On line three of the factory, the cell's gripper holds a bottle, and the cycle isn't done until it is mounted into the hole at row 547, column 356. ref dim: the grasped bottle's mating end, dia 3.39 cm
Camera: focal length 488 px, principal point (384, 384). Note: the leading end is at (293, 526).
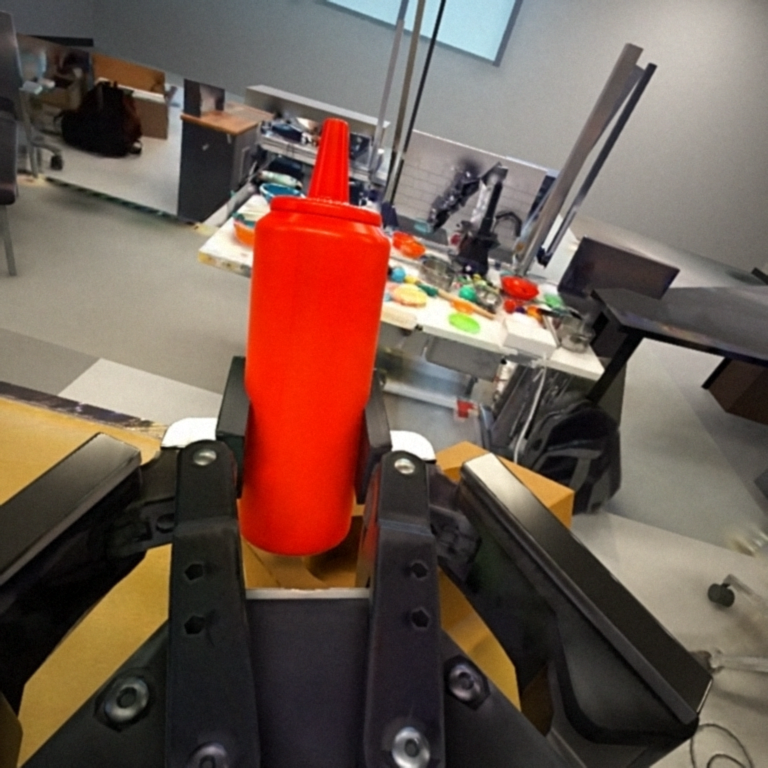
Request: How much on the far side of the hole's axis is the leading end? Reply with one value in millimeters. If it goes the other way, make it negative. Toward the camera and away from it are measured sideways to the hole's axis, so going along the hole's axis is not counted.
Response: -5.5

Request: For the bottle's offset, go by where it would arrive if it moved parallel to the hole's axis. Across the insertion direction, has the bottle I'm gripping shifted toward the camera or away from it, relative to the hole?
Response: It has shifted toward the camera.

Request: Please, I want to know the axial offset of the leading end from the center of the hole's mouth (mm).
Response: 15.0 mm

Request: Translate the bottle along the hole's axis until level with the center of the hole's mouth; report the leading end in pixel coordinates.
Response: (298, 566)

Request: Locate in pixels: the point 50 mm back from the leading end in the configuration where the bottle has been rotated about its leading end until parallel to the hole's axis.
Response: (276, 368)

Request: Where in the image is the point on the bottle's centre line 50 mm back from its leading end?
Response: (310, 365)

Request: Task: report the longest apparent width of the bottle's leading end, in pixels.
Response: 112 px

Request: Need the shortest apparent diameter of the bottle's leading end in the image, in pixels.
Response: 61 px

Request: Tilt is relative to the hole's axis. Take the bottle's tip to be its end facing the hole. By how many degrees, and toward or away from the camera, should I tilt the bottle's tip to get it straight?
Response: 3 degrees, away from the camera.

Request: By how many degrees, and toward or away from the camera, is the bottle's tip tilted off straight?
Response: 3 degrees, toward the camera.

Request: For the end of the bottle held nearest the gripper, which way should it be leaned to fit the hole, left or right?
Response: left

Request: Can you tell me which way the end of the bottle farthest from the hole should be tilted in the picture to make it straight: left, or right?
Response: Left
